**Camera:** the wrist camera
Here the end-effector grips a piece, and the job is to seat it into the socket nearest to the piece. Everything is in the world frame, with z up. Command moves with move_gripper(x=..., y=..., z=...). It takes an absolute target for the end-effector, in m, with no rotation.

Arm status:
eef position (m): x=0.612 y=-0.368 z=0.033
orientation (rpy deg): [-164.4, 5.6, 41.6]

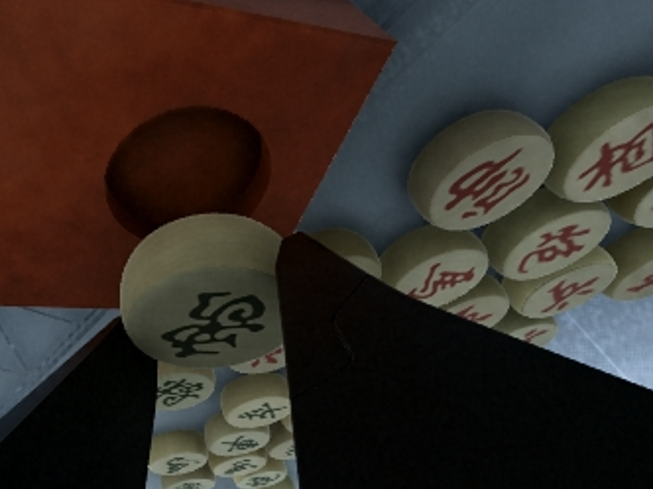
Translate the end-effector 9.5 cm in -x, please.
move_gripper(x=0.517, y=-0.368, z=0.033)
